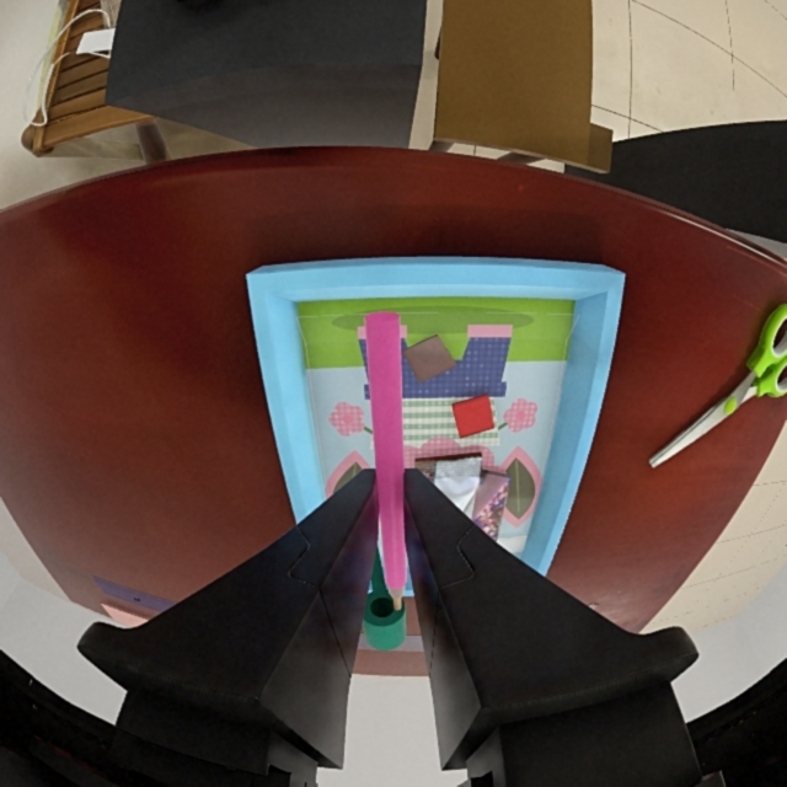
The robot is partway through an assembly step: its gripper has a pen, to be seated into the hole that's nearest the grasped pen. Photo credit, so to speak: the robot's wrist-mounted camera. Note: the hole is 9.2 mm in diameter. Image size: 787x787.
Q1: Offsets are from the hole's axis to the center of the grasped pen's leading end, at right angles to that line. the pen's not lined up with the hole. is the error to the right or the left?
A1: to the right
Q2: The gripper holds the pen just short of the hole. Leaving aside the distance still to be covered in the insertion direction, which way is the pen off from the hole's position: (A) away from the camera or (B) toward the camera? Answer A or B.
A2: B
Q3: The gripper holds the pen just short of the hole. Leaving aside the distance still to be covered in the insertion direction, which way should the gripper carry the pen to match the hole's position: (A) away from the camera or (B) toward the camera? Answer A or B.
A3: A
